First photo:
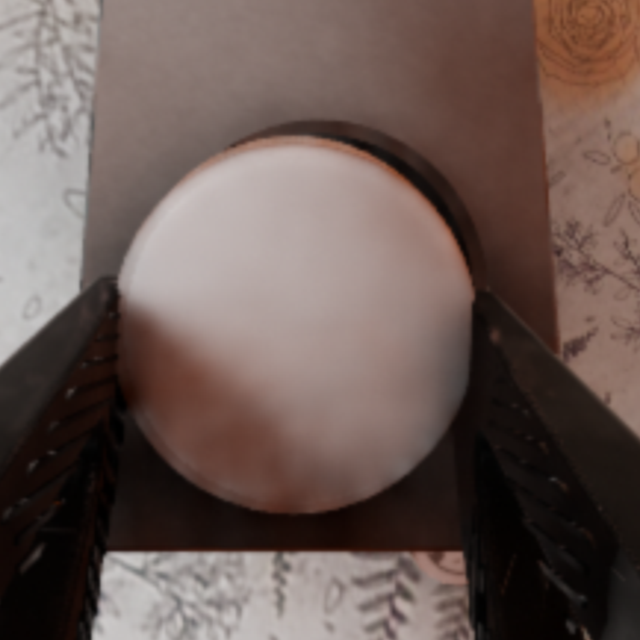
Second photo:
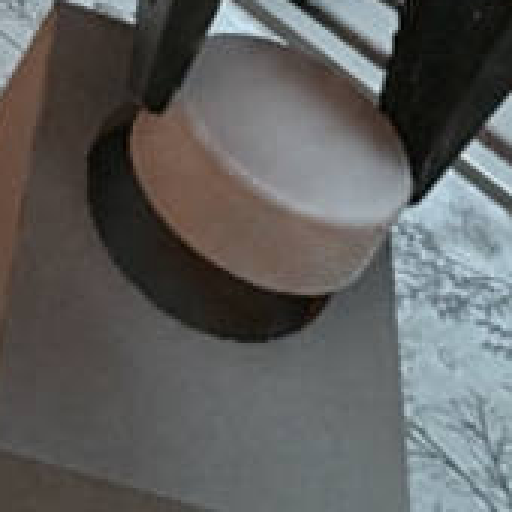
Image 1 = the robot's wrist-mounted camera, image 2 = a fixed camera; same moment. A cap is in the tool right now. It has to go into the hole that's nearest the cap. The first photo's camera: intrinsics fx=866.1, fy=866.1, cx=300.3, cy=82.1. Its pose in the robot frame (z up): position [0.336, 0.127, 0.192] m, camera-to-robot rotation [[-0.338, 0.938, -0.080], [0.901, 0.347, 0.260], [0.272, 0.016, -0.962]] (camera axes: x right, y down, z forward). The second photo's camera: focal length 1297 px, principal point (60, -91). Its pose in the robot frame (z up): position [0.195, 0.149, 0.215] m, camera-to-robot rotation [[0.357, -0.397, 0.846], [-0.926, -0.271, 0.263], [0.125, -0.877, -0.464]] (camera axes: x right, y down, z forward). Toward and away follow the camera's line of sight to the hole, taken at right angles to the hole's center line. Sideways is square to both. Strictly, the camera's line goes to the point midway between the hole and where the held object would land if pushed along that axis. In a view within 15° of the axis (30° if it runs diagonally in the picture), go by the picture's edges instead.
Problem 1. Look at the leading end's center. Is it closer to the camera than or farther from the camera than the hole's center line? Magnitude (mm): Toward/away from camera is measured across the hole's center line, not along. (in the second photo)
farther, 4 mm

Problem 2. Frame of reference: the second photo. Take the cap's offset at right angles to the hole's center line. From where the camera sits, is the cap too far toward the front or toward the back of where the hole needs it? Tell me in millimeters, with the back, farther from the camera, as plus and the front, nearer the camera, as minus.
+4 mm

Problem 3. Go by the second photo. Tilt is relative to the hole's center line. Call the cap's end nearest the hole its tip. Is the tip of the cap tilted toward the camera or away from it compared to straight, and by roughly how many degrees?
Toward the camera, 11.2°

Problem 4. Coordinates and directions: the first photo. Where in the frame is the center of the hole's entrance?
(320, 282)

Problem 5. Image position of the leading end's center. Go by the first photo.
(294, 301)

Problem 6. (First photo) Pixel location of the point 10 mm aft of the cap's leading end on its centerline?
(294, 319)

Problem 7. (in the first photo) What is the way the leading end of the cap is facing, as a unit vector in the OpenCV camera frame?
[-0.02, 0.05, 1.00]

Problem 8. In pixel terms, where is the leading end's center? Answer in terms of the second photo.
(250, 186)

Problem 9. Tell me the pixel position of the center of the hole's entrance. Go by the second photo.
(216, 207)

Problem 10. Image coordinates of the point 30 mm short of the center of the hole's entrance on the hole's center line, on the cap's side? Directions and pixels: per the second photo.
(313, 96)

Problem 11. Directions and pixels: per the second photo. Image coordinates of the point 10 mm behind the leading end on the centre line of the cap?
(281, 139)

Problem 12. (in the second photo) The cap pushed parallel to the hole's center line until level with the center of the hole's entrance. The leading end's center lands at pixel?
(237, 201)

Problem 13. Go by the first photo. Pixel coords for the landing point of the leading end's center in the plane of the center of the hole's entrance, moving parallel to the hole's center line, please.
(293, 302)

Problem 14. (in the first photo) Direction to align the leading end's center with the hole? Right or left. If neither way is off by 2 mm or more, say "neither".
right

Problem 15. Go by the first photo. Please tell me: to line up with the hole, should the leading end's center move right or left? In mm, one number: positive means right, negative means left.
+3
